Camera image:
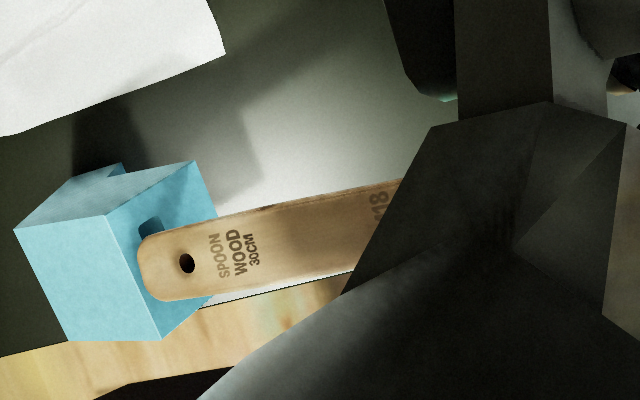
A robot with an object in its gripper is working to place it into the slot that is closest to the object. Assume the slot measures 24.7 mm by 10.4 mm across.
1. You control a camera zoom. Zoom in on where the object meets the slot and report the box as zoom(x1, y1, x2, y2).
zoom(0, 50, 350, 400)
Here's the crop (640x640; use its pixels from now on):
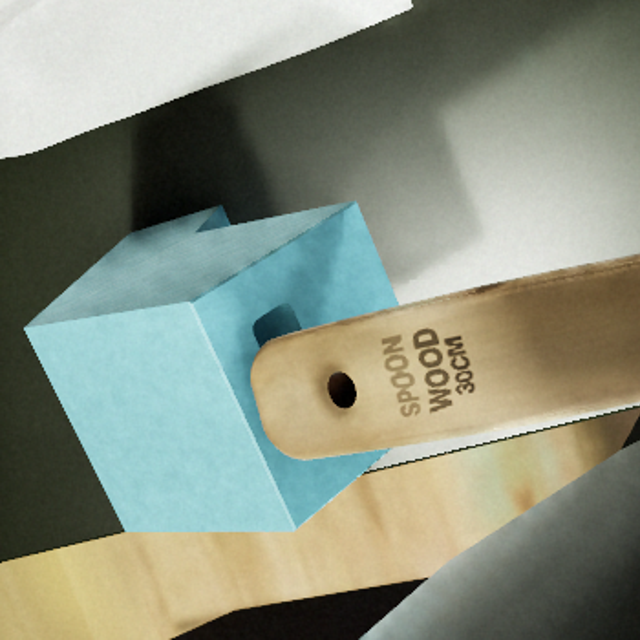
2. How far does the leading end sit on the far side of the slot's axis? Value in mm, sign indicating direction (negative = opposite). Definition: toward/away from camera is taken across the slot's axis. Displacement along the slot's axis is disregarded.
-8.8
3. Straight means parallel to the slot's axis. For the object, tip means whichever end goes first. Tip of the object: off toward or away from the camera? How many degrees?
Toward, 2°
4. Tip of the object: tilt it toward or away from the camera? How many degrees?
Away, 2°
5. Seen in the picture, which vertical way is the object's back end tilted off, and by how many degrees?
Up, 5°
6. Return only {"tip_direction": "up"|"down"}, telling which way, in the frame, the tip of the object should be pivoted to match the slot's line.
{"tip_direction": "up"}
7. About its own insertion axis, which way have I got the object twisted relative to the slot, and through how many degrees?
Clockwise, through 14 degrees.
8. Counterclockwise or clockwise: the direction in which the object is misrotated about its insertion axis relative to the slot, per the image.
clockwise
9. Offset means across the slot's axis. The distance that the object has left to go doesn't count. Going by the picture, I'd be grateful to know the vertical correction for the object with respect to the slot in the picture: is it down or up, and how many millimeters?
Up, 4.6 mm
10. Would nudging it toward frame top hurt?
No
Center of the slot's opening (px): (296, 373)
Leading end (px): (268, 402)
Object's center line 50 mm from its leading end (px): (490, 356)
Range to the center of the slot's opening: 25.5 cm
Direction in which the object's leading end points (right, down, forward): [-0.81, 0.19, 0.56]
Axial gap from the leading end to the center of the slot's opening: 2.1 mm
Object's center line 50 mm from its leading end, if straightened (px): (486, 383)
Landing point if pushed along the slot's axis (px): (260, 403)
